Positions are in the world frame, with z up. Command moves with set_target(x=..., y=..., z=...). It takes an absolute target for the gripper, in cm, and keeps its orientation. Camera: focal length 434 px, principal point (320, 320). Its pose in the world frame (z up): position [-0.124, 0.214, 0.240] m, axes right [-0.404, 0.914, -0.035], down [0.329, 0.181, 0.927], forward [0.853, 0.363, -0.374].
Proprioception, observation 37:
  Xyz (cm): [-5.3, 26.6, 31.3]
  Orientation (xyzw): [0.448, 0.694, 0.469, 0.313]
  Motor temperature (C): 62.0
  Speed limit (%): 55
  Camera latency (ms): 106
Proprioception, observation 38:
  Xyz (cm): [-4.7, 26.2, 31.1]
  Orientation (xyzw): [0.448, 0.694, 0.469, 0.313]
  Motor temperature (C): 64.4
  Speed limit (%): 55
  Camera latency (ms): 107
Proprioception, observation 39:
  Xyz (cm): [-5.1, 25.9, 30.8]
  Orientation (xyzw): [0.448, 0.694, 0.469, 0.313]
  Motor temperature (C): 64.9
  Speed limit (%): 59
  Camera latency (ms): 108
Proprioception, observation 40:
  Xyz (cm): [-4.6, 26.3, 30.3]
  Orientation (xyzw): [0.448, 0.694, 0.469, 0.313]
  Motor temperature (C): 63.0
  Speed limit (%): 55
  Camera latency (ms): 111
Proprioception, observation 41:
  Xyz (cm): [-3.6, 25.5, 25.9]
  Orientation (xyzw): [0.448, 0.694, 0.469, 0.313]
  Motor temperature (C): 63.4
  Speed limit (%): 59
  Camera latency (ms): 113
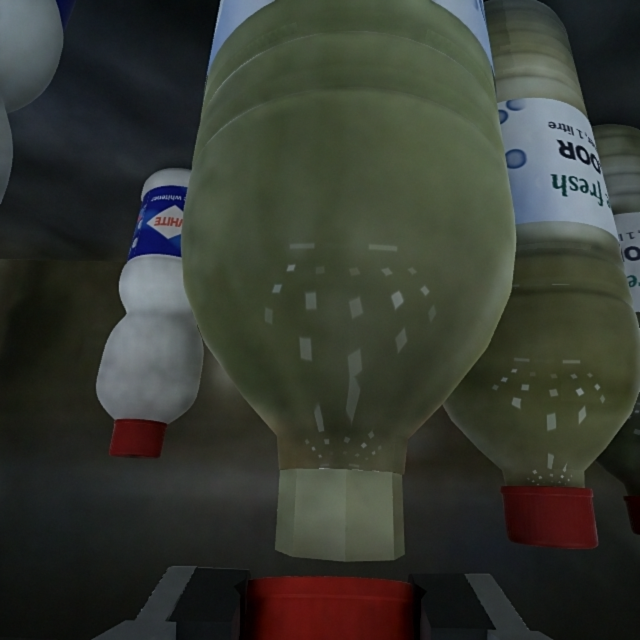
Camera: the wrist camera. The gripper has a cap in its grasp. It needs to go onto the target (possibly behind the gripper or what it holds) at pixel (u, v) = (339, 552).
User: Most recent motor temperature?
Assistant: 63.4 C

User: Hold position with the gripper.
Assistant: set_target(x=-3.6, y=25.5, z=25.9)
